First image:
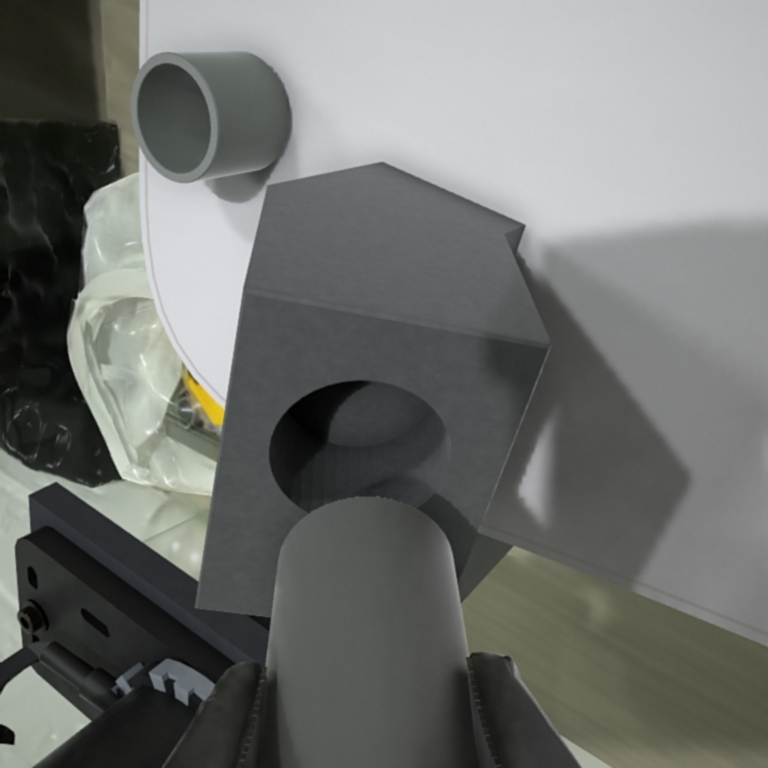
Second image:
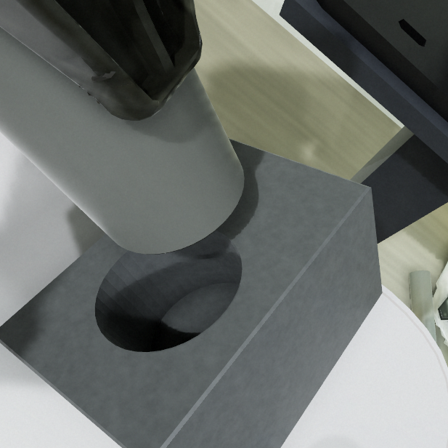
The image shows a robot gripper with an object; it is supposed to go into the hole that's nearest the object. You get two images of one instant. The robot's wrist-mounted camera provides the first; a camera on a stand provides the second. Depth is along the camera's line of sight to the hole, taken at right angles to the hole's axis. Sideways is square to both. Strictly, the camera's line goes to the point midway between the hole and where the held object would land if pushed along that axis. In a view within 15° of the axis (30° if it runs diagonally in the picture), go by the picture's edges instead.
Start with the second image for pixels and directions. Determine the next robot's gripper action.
Tilt the object's rear end 4° right and 3° to the far side, pivoting on its leading end. Shift the object 9.8 mm left and 6.8 mm to the near side. Then slide it straight in.
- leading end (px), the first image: [365, 565]
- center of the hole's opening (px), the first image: [360, 457]
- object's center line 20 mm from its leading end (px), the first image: [368, 670]
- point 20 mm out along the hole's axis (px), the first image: [362, 550]
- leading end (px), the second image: [175, 195]
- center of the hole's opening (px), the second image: [169, 282]
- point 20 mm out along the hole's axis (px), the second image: [108, 208]
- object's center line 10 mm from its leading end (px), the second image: [146, 154]
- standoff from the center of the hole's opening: 11.0 mm
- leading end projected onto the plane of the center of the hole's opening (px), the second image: [199, 234]
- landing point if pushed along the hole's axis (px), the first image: [364, 515]
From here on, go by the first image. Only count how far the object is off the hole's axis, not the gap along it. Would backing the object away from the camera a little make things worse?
Yes
